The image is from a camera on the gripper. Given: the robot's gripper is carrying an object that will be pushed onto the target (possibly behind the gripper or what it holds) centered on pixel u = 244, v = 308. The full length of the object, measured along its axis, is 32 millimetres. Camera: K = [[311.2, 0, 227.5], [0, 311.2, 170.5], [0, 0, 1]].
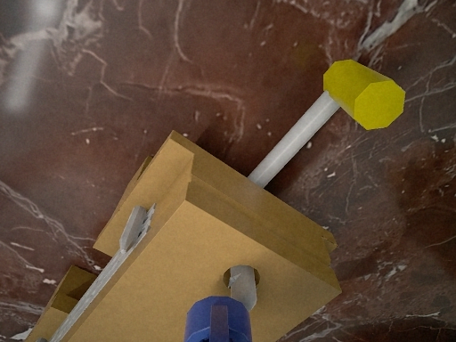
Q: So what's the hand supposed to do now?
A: Swing the object's tail end 5.2° further from the camera, pivoting on its leading end. Shift the object 9.1 mm to the right. Then guide it straight on.
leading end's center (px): (218, 318)
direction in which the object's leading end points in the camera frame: [-0.02, -0.41, 0.91]
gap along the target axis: 3.6 mm
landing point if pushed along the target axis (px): (218, 308)
